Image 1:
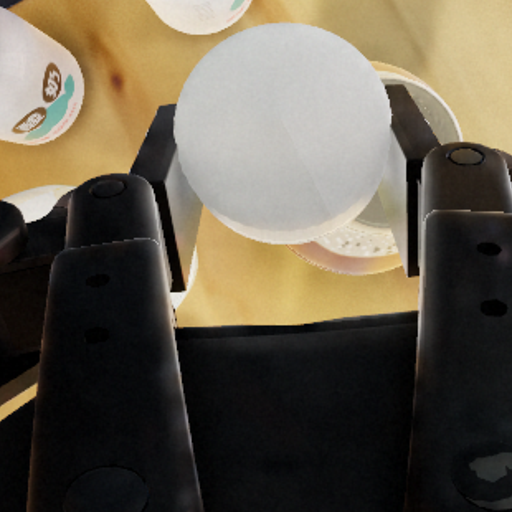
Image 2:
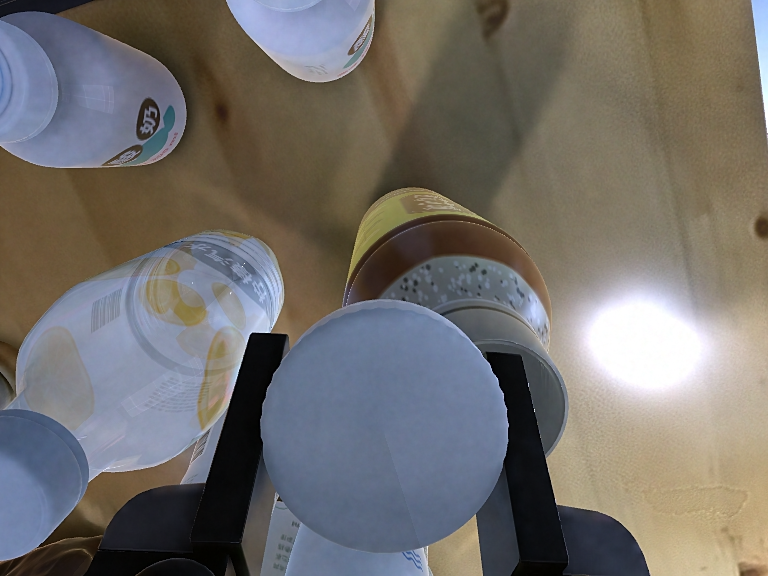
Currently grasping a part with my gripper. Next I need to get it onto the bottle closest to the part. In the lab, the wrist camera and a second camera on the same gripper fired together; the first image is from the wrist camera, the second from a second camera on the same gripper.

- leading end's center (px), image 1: [286, 145]
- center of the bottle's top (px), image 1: [388, 152]
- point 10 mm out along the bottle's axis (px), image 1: [395, 149]
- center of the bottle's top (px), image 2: [486, 413]
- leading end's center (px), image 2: [383, 405]
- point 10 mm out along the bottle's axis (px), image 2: [499, 440]
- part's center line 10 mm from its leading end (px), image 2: [384, 422]
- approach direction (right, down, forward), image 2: [-0.02, -0.25, 0.97]
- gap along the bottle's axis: 5.3 mm
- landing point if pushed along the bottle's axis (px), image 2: [383, 392]
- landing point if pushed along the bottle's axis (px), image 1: [286, 147]
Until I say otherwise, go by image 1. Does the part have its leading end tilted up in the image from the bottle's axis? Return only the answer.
no
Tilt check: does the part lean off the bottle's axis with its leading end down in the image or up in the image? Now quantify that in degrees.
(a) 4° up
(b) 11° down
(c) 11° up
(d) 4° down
b
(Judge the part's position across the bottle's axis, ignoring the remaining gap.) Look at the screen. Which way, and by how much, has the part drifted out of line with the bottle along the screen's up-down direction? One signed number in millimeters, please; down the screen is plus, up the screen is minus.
-1.3 mm
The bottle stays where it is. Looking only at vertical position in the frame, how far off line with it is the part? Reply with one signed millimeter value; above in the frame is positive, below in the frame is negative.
+1.3 mm
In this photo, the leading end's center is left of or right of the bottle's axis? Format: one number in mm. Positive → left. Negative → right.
20.7
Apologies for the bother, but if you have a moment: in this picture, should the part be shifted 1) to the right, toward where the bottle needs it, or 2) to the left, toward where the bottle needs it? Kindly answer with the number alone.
1
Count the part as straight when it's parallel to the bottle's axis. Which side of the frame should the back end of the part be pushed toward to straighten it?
Right
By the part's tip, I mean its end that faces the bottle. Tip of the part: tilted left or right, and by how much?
Right by 2°
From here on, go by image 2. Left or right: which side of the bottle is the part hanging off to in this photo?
left
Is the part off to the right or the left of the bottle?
It's off to the left.
